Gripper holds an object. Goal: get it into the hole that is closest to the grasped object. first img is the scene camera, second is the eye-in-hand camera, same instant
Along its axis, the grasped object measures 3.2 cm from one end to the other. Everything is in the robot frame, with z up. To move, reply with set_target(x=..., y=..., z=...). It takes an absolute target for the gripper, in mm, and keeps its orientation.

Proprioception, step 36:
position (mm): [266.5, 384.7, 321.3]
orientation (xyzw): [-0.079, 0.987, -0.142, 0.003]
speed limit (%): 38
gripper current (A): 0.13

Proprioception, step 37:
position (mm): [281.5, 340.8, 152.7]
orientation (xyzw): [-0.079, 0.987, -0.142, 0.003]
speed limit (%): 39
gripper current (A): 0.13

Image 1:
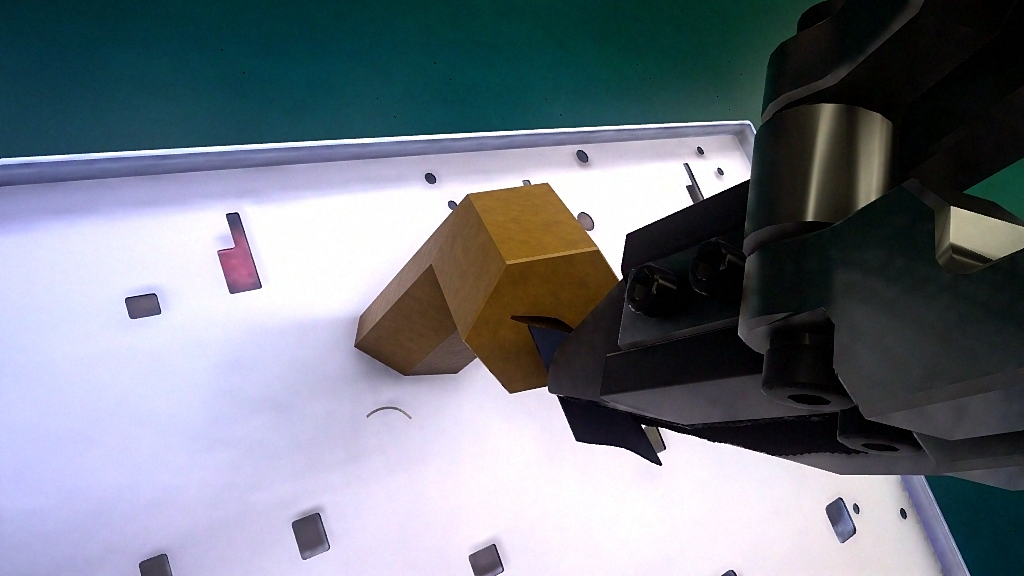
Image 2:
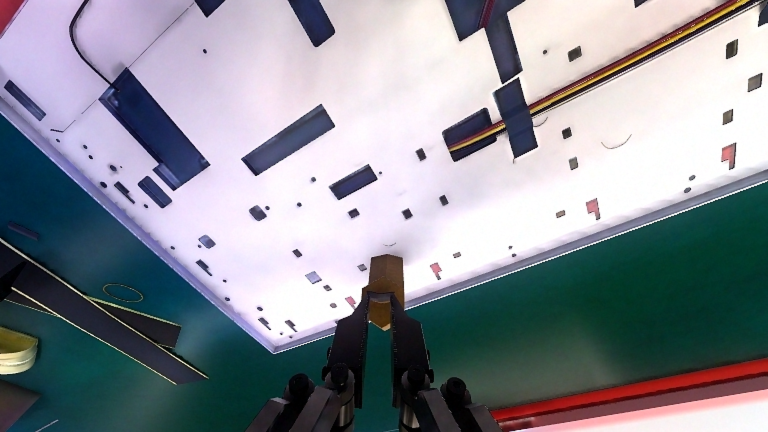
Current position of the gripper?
[281.5, 340.8, 152.7]
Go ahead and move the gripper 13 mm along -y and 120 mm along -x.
set_target(x=161.5, y=327.8, z=152.7)
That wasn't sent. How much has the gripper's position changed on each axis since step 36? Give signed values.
[15.0, -43.9, -168.6]
